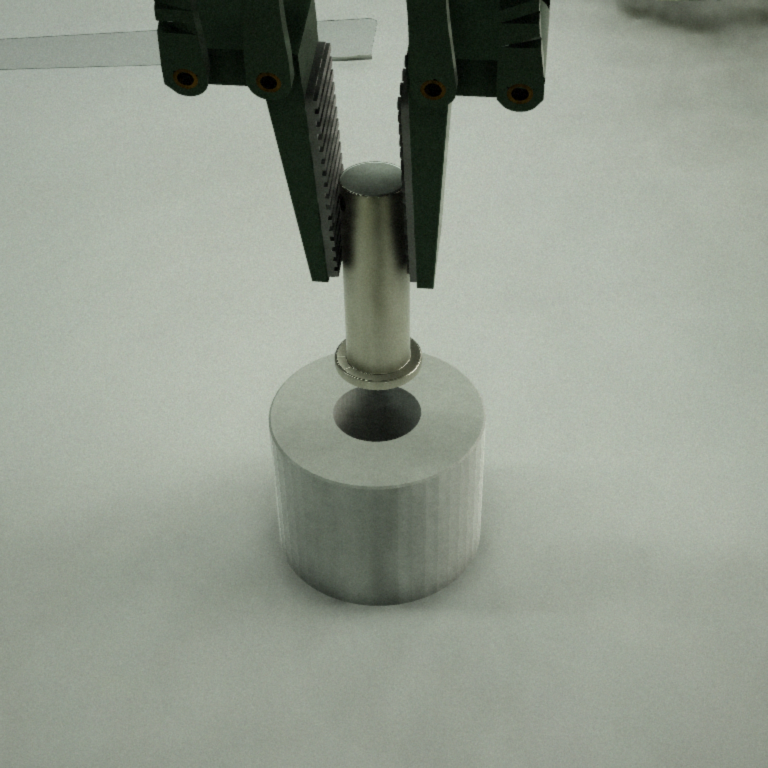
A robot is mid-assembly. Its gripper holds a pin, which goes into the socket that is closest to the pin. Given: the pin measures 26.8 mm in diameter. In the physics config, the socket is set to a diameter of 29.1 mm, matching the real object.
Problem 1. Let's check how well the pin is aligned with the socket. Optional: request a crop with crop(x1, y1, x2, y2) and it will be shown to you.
crop(100, 140, 570, 610)
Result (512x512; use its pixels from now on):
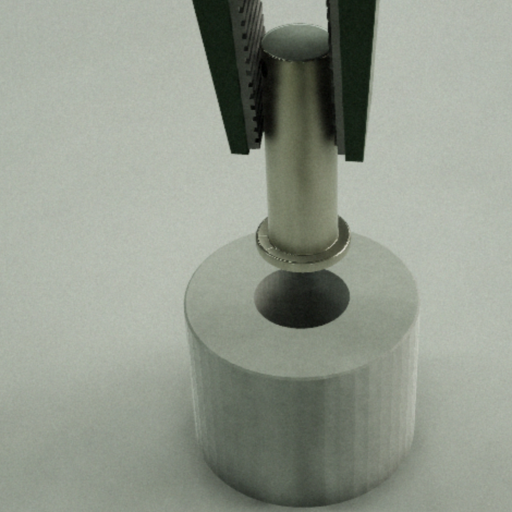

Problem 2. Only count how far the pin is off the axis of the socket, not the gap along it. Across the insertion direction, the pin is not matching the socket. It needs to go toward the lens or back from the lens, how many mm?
Back from the lens, 11 mm.

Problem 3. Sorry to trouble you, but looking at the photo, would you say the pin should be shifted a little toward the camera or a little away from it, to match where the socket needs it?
away

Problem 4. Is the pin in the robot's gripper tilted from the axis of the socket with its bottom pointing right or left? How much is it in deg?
0°
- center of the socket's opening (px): [301, 296]
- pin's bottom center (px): [303, 243]
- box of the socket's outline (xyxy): [254, 265, 349, 328]
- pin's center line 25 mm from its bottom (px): [301, 171]
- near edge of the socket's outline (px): [302, 328]
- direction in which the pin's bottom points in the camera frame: [0.02, 0.77, 0.64]
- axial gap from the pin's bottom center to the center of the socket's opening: 30 mm
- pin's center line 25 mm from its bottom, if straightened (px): [301, 171]
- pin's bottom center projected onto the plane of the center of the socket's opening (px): [305, 321]
